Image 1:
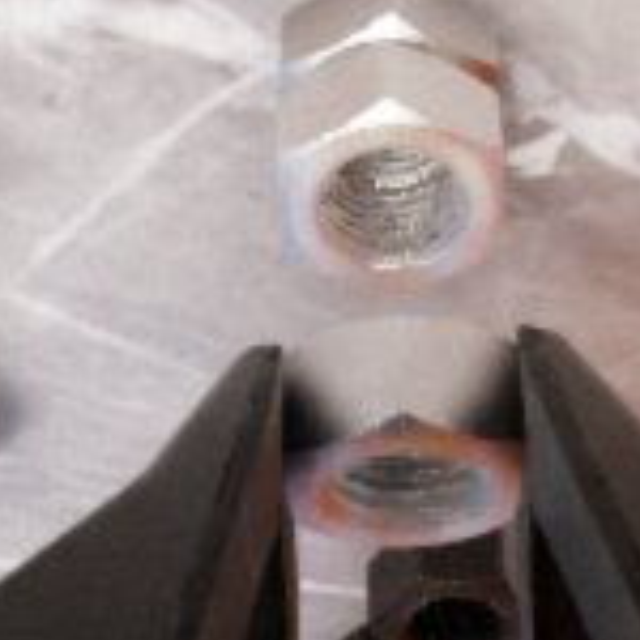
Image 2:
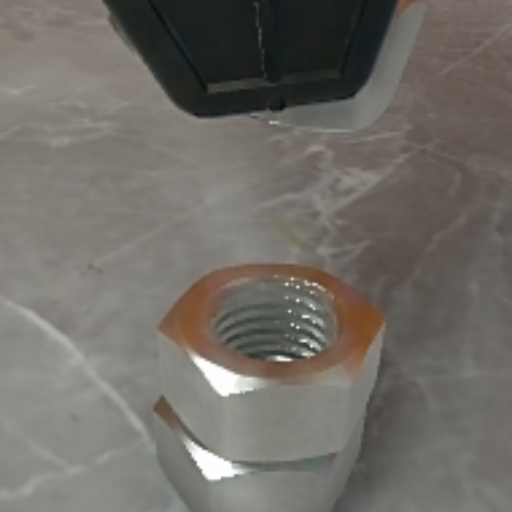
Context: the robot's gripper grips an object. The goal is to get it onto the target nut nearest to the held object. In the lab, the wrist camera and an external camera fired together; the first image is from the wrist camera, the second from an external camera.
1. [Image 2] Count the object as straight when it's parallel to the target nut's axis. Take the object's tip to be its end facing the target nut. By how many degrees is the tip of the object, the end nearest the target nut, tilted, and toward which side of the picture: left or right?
14° to the left
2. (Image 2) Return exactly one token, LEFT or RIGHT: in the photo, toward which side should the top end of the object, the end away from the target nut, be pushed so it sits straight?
LEFT
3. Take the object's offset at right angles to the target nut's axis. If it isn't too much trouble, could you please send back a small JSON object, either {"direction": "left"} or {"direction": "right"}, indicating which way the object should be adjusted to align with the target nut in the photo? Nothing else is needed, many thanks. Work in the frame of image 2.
{"direction": "right"}
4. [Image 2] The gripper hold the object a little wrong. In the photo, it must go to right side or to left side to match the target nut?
Right side
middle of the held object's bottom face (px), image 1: (402, 380)
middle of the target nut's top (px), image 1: (391, 210)
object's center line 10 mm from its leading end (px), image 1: (406, 477)
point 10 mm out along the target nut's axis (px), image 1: (393, 275)
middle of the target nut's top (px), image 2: (274, 314)
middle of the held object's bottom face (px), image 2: (255, 77)
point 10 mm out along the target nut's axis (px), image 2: (277, 239)
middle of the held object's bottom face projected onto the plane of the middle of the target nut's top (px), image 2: (251, 311)
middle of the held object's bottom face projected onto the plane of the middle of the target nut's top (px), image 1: (396, 191)
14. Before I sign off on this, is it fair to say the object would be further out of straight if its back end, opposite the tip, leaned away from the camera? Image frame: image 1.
Yes
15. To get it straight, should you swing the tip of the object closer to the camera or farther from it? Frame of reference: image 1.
farther
